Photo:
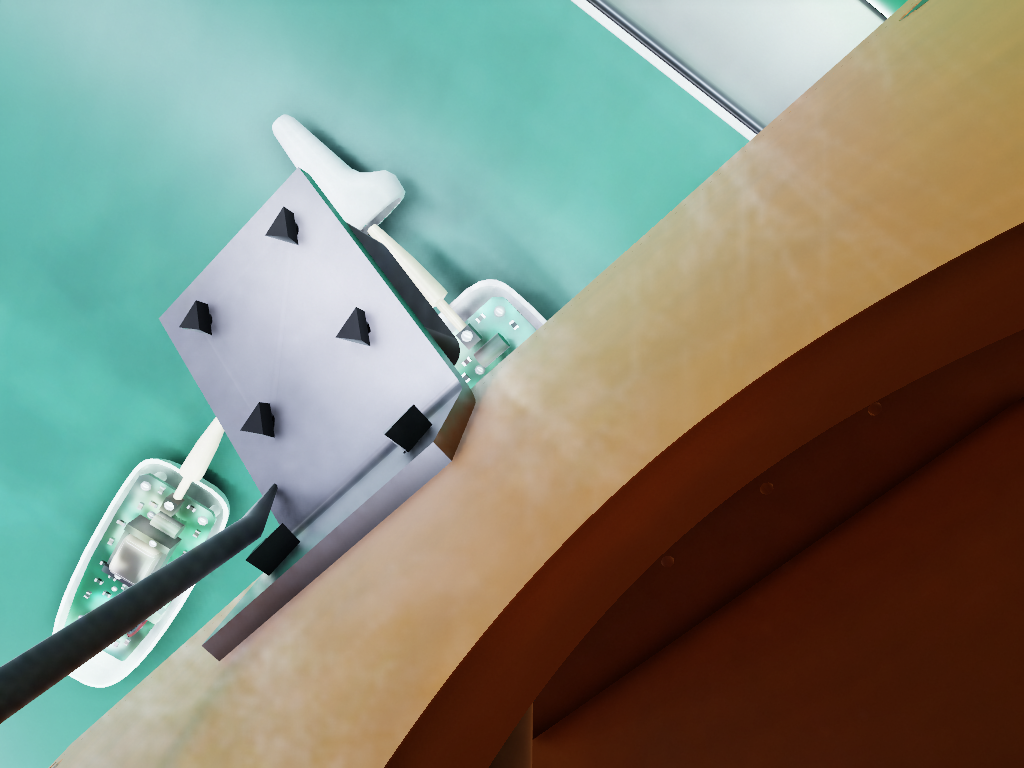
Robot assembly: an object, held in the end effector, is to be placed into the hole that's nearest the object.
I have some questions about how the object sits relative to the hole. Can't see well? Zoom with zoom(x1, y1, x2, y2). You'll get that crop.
zoom(270, 160, 450, 340)
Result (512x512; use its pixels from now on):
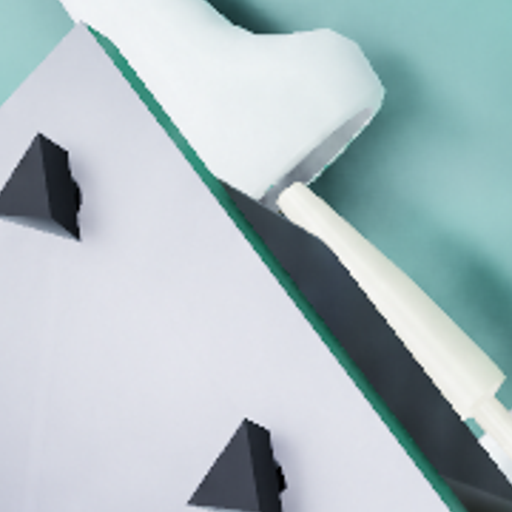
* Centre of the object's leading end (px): (288, 192)
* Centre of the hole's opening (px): (287, 186)
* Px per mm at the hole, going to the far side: 2.3
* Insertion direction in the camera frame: [-0.65, -0.74, -0.16]
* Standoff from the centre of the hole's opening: 2.4 mm
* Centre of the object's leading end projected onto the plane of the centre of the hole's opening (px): (269, 170)
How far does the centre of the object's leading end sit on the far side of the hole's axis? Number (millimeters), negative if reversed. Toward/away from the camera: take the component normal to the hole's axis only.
-9.9
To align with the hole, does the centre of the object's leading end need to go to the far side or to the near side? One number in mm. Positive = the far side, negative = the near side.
9.9
